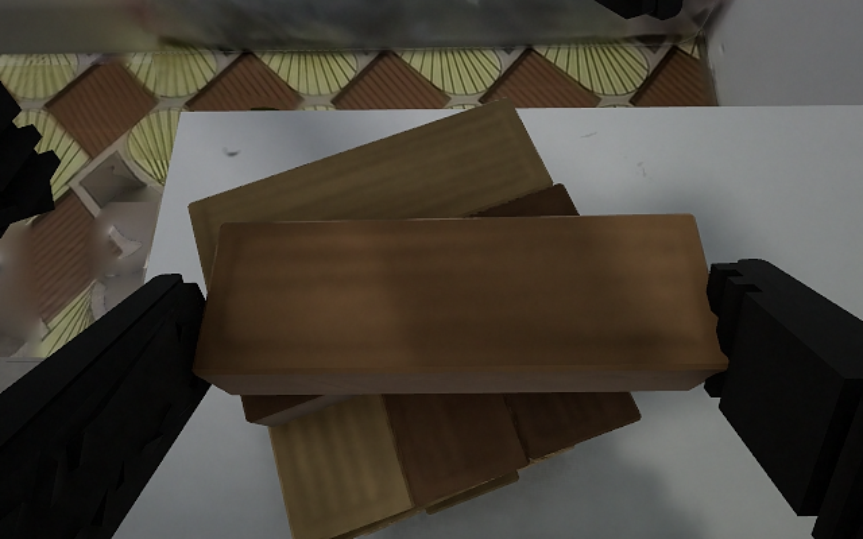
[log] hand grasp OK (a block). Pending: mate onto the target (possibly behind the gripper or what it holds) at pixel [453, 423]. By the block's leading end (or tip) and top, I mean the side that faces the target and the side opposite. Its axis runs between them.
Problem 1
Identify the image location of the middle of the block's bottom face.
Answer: [455, 321]
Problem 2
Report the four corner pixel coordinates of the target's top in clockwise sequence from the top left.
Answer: [376, 386], [487, 345], [534, 462], [415, 508]
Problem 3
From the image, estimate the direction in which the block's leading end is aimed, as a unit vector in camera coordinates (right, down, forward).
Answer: [0.04, 0.43, 0.90]
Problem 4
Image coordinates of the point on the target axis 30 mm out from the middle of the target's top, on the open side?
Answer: [452, 407]
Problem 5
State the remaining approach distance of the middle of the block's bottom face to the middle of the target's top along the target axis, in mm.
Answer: Can't tell exactly when looking along the axis: probably 13 to 24 mm. A side view would settle it.
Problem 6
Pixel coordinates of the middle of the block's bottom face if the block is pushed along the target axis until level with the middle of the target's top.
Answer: [455, 350]
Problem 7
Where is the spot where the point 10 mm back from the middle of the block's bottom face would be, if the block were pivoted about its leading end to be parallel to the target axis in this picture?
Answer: [455, 303]
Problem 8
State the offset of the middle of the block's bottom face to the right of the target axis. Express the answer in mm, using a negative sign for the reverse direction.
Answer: +0.5
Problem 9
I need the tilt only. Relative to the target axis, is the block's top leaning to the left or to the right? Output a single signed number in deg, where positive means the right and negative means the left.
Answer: 0
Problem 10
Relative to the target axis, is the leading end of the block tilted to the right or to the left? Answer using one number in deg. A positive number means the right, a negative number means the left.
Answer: 0
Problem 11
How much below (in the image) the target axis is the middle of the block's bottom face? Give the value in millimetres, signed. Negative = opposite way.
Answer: -13.5
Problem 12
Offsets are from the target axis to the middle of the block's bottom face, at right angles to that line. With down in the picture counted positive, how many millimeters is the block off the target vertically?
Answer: -13.5 mm
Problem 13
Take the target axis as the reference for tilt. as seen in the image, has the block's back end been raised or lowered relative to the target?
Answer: it's been raised.
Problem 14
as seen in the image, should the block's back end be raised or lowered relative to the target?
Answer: it should be lowered.
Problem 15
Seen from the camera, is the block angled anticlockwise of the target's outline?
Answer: No
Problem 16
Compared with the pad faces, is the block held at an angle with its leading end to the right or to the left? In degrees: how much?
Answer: 0 deg
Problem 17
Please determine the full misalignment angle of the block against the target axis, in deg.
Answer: 5
